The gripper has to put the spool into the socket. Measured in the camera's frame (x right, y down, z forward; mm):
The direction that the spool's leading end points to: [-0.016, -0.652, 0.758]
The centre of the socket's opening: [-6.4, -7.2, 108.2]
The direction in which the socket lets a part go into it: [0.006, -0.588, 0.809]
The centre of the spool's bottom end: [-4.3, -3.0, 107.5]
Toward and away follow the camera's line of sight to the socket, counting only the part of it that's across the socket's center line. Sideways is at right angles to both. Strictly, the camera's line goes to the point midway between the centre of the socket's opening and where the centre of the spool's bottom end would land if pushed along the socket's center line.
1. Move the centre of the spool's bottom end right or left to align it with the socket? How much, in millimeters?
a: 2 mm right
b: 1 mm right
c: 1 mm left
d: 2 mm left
d
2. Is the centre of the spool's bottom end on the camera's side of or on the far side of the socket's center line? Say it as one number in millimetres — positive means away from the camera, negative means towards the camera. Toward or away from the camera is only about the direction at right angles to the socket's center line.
3
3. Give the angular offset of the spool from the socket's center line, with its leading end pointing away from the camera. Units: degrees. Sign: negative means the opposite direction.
-5
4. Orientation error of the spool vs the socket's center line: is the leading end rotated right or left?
left
